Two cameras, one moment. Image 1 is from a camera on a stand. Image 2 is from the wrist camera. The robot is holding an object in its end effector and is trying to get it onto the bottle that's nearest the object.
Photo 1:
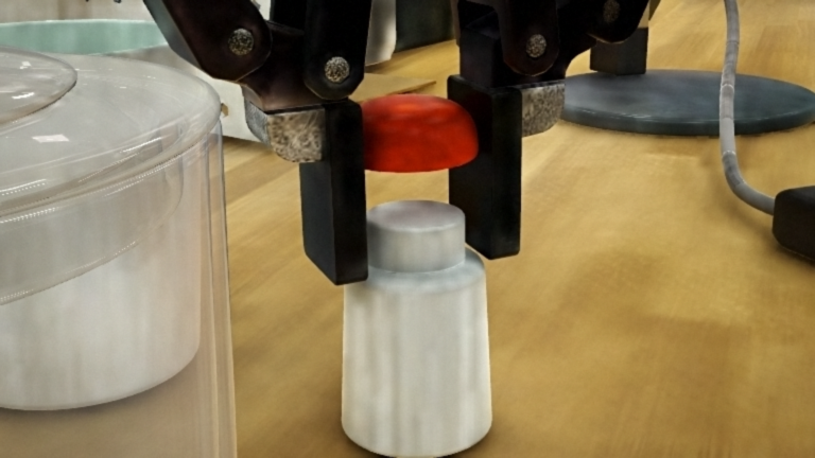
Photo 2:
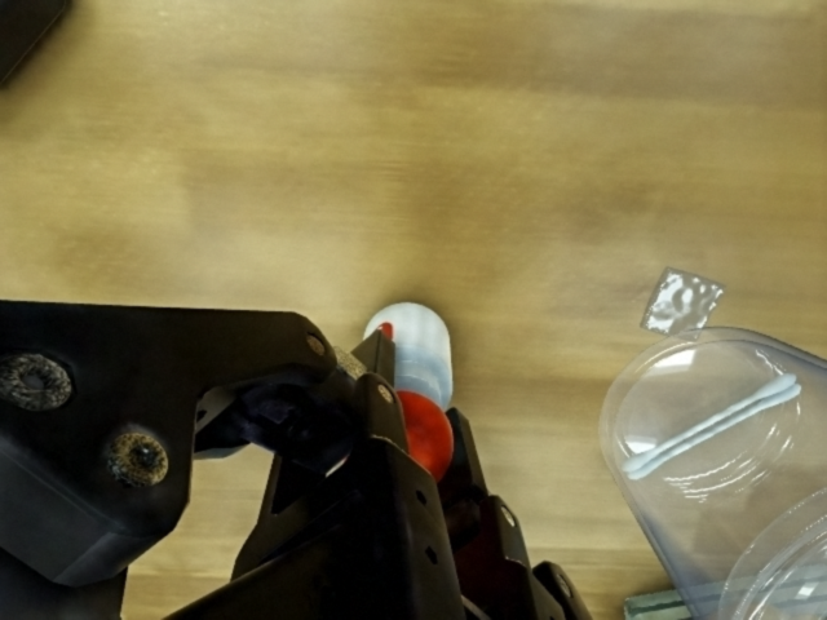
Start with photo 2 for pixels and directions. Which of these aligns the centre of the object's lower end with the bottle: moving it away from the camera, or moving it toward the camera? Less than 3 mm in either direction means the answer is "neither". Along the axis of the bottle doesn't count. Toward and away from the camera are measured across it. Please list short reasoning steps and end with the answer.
Photo 2: leading end at (397, 437), bottle at (404, 408)
Photo 1: leading end at (408, 154), bottle at (414, 213)
Let g be the gap along the axis, d the offset away from photo 2's camera, and s the offset to the right in photo 2
s ≈ -1.6 mm
In photo 2 it looks 7.8 mm out along the axis: 0.52 g + 0.86 d + 0.01 s = 7.8
In photo 1 it looks 12.5 mm out along the axis: 0.96 g + 0.1 d - 0.28 s = 12.5
Solving: g = 12.4 mm, d = 1.6 mm
Answer: neither
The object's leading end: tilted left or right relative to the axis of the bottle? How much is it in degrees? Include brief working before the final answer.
Leading end at (397, 437)
10 mm back along its center line: (397, 461)
If it were straight, that would be at (396, 461)
The difference has a component of 0.9 px right
At about 4.0 px/mm, that's 0.9 / 4.0 = 0.2 mm
Its rear end leans asin(0.2 / 10) = 1° that way, so its leading end points left
Answer: 1 degree left
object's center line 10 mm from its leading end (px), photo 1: (407, 108)
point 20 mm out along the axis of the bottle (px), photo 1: (413, 122)
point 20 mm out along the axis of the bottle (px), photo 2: (402, 450)
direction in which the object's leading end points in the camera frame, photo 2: [-0.02, -0.32, 0.95]
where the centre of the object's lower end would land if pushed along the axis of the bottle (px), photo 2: (398, 413)
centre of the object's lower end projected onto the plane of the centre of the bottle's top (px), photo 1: (409, 210)
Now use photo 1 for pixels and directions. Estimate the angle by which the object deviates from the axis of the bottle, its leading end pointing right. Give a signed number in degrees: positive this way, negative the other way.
+1
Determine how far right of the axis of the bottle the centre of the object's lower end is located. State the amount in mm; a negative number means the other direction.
-1.0
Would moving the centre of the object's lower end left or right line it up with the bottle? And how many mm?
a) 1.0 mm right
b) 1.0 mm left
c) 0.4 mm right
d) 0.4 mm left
a
